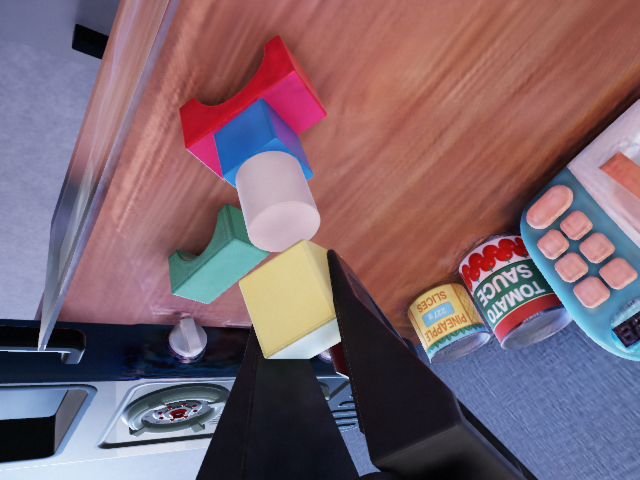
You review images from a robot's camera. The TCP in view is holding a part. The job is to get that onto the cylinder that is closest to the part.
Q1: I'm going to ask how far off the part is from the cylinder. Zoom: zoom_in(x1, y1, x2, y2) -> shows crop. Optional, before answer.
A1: zoom_in(190, 190, 440, 440)
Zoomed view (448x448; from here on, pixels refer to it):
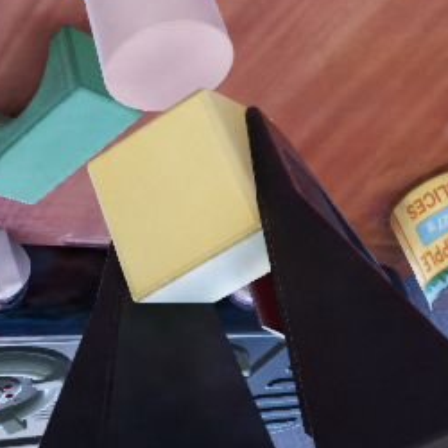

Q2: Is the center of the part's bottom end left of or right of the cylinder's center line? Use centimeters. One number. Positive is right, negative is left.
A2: -0.17

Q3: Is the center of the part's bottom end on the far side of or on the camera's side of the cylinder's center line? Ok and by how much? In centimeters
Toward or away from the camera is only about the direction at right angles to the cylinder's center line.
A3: Camera's side, 0.19 cm

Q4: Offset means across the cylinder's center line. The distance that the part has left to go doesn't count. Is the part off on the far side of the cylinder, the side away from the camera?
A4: No

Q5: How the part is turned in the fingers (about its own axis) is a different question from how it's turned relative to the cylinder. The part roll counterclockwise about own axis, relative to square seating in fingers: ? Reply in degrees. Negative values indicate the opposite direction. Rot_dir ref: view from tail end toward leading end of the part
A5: -1

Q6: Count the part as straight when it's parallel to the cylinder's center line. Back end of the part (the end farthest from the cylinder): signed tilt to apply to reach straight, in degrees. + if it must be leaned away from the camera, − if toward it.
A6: -11°

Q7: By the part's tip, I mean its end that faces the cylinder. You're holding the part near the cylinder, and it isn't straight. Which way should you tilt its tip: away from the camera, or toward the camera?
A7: away

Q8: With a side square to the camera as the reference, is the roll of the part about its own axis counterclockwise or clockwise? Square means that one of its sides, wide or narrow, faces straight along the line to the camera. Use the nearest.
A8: Counterclockwise

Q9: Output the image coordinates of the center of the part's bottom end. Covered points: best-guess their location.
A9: (183, 138)

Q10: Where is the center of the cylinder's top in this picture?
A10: (170, 69)

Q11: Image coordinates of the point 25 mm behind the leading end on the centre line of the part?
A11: (231, 252)

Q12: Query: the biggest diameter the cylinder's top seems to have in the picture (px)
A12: 133 px

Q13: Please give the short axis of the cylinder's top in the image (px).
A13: 83 px

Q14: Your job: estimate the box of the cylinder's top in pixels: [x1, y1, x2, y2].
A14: [104, 22, 233, 111]

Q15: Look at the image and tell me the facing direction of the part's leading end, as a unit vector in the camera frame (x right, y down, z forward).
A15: [-0.39, -0.82, 0.42]

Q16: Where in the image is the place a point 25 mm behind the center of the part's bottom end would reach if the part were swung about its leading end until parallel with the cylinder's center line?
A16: (216, 247)

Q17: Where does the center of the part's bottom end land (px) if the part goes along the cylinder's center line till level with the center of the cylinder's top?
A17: (161, 66)

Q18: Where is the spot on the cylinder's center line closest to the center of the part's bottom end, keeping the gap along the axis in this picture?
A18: (193, 141)
